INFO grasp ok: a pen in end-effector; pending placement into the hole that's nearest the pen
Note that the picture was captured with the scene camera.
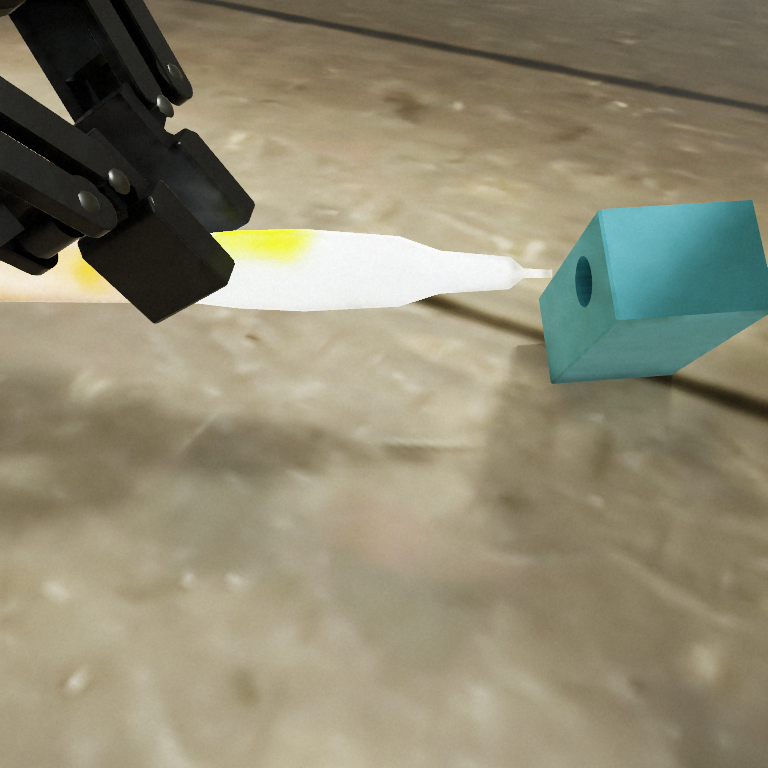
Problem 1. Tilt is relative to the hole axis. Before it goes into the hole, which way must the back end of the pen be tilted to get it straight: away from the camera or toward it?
The back end must be tilted 8° toward the camera.
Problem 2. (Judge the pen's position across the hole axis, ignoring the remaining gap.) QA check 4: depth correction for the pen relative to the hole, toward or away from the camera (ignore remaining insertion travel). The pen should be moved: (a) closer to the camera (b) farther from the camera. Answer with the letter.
b
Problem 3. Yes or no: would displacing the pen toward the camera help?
No
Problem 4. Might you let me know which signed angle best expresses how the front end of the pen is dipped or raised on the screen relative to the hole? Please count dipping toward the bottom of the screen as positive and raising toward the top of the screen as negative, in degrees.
+5°
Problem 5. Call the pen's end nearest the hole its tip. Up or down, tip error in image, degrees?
Down 5°
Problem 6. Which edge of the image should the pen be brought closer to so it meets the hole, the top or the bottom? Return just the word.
bottom
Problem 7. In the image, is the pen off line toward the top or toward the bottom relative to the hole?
Toward the top
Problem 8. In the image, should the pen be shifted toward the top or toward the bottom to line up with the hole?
Toward the bottom
